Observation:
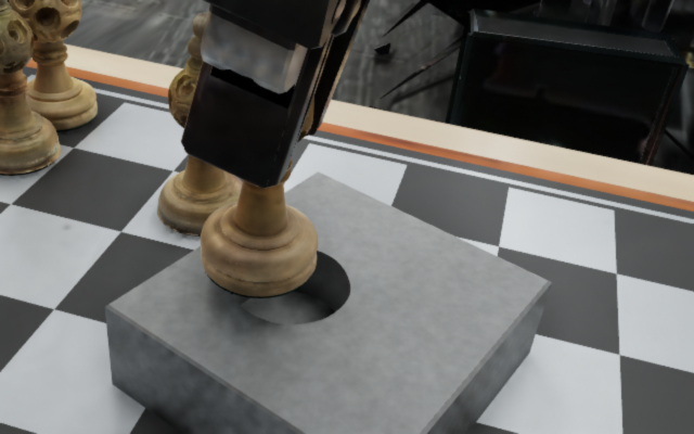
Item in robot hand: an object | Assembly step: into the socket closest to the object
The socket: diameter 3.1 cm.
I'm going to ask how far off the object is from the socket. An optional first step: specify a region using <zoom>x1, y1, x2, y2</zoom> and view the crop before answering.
<zoom>110, 110, 420, 420</zoom>
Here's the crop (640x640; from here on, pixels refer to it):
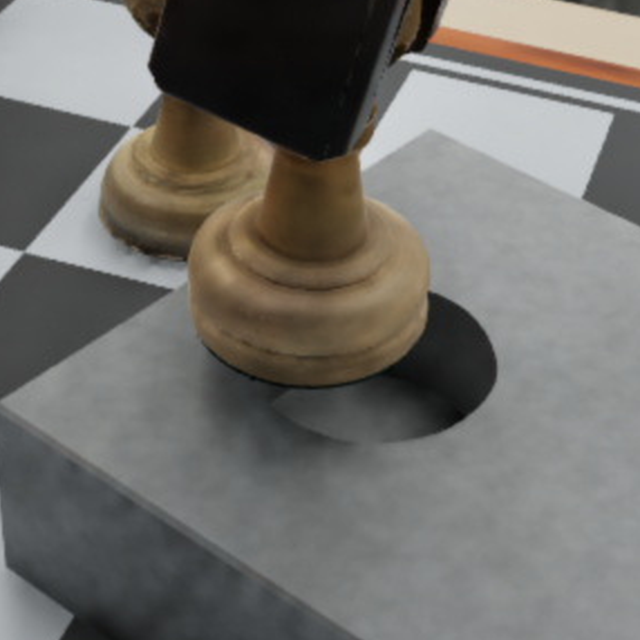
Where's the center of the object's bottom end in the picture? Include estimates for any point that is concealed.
(307, 313)
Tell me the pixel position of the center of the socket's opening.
(371, 355)
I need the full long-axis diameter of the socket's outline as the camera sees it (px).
252 px
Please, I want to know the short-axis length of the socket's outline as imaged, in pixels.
164 px
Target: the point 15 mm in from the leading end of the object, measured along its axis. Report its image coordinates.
(313, 209)
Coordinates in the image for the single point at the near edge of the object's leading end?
(300, 391)
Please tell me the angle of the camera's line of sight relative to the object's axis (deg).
52.0°
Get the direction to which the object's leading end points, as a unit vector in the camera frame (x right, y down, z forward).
[-0.11, 0.82, 0.56]
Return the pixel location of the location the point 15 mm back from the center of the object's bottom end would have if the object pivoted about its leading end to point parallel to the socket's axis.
(312, 210)
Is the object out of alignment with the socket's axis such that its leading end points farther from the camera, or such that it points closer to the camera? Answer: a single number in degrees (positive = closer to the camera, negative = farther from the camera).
0.6
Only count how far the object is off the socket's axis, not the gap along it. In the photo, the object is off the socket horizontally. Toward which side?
The left side
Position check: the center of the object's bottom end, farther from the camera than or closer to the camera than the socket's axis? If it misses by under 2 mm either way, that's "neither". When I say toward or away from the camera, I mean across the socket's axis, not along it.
Closer
